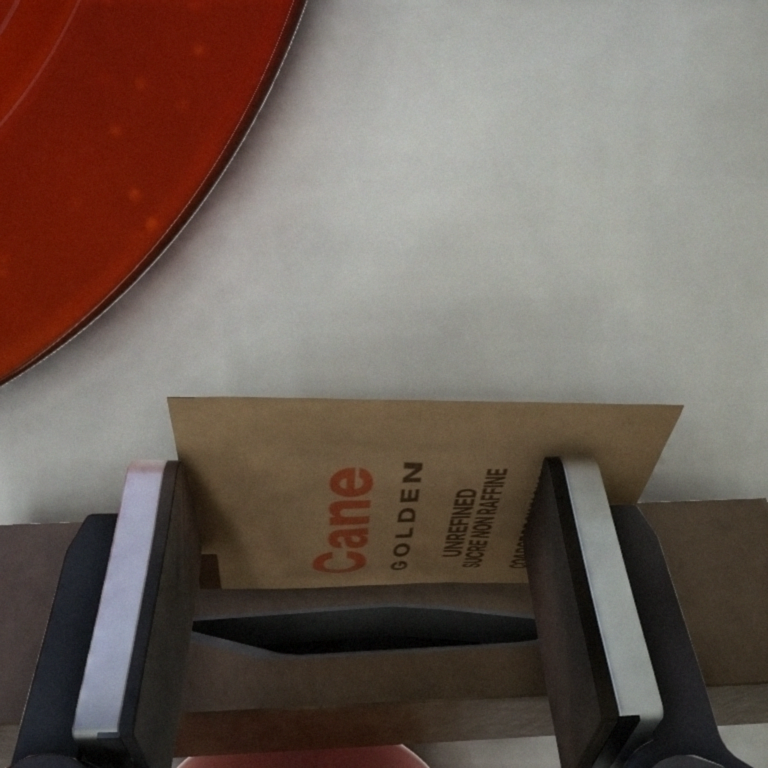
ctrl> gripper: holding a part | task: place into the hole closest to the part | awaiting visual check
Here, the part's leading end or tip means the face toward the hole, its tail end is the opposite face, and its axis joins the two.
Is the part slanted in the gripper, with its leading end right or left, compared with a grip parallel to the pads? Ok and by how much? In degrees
2 degrees left
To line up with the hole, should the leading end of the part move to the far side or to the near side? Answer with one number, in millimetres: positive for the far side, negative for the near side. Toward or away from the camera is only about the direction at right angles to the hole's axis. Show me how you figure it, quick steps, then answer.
Leading end at [404, 584], hole at [396, 627]
Gap along the axis ≈ 10.6 mm
Pushed straight in, it lands at [400, 615]
Its miss has a component of 12.1 px to the far side
Scale that way ≈ 5.52 px/mm
Offset = 12.1 / 5.52 = 2.2 mm
Final answer: -2.2
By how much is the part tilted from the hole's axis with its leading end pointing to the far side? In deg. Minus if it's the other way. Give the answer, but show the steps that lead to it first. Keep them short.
If it were straight, the part would be seen about 29° from end-on
It's seen about 32° from end-on
Its tail end leans 32 - 29 = 3° to the far side, so its leading end points to the near side
Final answer: -3
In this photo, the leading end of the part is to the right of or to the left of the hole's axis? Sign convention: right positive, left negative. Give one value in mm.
+0.3
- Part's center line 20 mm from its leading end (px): [415, 509]
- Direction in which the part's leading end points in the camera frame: [-0.06, 0.71, 0.71]
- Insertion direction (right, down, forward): [-0.05, 0.68, 0.73]
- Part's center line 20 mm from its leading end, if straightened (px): [413, 513]
